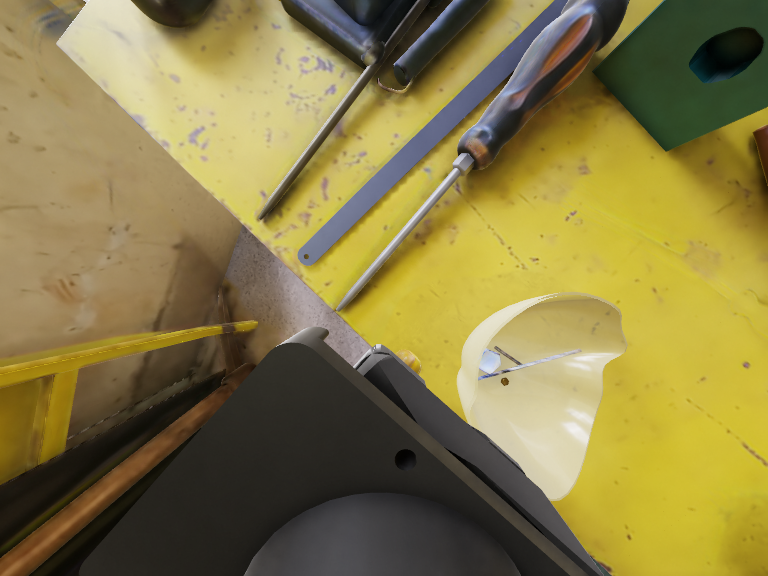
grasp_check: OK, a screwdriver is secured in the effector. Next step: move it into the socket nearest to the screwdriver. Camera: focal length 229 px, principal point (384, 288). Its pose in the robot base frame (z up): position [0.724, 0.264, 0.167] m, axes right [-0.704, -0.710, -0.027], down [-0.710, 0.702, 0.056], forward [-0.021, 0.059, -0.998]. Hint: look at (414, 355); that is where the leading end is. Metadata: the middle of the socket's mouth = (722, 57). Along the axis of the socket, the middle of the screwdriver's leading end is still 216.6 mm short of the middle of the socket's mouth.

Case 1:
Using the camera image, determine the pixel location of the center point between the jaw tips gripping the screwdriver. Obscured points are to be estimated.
(385, 383)

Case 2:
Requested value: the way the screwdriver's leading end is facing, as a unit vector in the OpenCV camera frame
[0.66, -0.75, -0.05]

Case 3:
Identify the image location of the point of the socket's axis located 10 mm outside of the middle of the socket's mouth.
(706, 72)

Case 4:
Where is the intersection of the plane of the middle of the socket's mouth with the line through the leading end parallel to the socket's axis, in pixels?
(697, 85)

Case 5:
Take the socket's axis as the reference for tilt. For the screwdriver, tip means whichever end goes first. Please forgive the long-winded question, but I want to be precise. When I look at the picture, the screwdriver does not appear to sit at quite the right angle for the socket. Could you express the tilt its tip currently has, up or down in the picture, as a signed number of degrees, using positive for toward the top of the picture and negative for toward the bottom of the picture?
+4°

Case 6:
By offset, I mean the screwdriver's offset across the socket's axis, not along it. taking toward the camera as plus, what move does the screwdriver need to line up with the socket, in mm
+13 mm

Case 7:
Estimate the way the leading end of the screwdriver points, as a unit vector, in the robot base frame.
[0.07, -1.00, -0.01]

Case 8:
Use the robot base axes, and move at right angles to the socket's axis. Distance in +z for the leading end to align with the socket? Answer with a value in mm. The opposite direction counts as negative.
12

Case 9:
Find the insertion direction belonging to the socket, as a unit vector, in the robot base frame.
[0.00, -1.00, 0.00]

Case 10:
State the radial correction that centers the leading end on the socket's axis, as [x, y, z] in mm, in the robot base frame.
[5.4, 0.0, 11.8]
